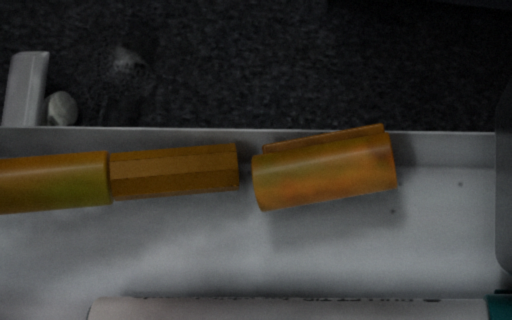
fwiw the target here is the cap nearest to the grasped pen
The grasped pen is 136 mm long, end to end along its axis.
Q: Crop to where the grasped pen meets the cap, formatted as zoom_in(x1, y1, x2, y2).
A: zoom_in(80, 50, 330, 300)
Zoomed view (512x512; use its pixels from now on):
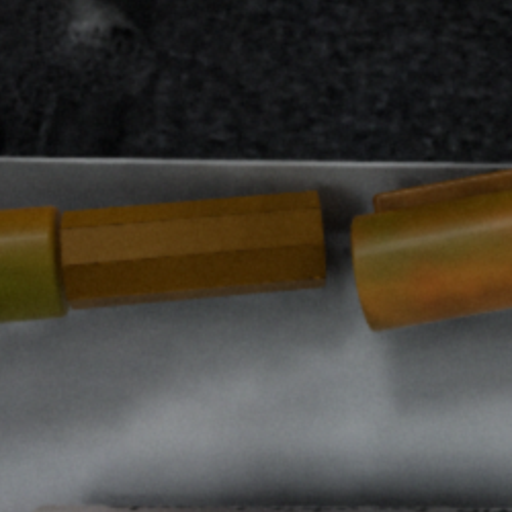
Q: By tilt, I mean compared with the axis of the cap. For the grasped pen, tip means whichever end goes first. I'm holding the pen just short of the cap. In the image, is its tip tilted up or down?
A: Down
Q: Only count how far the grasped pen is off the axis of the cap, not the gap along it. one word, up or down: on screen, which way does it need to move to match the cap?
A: down
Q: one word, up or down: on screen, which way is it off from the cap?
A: up
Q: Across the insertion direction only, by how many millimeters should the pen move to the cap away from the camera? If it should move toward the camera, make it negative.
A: -4.1 mm
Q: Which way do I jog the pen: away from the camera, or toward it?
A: toward
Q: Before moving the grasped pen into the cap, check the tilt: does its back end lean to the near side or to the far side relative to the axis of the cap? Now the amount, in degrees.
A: 14.7° to the near side
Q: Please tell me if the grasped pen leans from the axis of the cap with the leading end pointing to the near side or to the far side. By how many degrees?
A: 14.7° to the far side
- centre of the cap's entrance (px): (364, 274)
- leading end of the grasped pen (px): (320, 239)
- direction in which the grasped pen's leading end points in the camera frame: [0.99, -0.08, 0.09]
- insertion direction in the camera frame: [0.97, -0.17, -0.16]
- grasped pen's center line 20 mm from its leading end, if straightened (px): (186, 261)
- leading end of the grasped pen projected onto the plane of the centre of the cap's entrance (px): (362, 232)
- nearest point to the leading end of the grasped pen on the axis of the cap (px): (322, 281)
